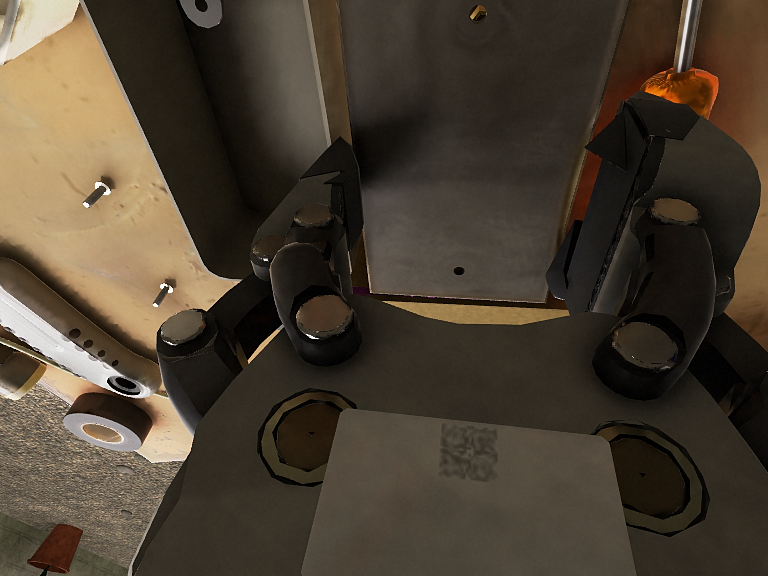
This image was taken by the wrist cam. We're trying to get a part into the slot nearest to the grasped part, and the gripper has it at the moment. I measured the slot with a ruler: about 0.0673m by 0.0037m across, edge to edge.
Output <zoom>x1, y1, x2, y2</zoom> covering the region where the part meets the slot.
<zoom>190, 0, 600, 410</zoom>
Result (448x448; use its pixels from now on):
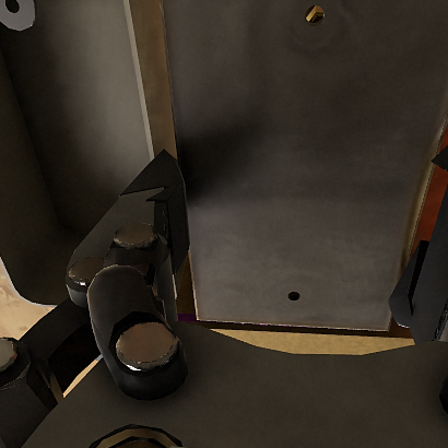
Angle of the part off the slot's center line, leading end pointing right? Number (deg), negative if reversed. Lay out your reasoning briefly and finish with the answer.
Leading end at (290, 324)
50 mm back along its center line: (301, 199)
If it were straight, that would be at (298, 198)
The difference has a component of 2.6 px right
At about 3.66 px/mm, that's 2.6 / 3.66 = 0.7 mm
Its rear end leans asin(0.7 / 50) = 1° that way, so its leading end points left
=> -1
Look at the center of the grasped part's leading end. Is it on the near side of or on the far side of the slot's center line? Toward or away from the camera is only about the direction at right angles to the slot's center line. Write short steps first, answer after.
Leading end at (290, 324), slot at (268, 321)
Gap along the axis ≈ 1.1 mm
Pushed straight in, it lands at (290, 326)
Its miss has a component of 4.5 px to the near side
Scale that way ≈ 2.04 px/mm
Offset = 4.5 / 2.04 = 2.2 mm
=> near side
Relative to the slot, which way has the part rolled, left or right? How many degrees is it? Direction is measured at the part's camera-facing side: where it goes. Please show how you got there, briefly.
Across its leading end, its midline runs from (197, 318) to (388, 330)
Matched to the slot, that would run from (197, 319) to (388, 330)
So it's rolled about 0°
=> 0°
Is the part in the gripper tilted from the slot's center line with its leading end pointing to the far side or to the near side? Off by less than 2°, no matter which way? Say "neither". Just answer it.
neither
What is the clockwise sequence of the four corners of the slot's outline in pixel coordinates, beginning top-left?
(176, 313), (366, 322), (367, 329), (174, 320)
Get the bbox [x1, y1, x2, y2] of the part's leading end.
[196, 316, 388, 333]
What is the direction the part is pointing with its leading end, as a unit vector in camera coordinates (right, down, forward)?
[0.05, 0.70, 0.71]
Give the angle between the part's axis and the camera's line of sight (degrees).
44°
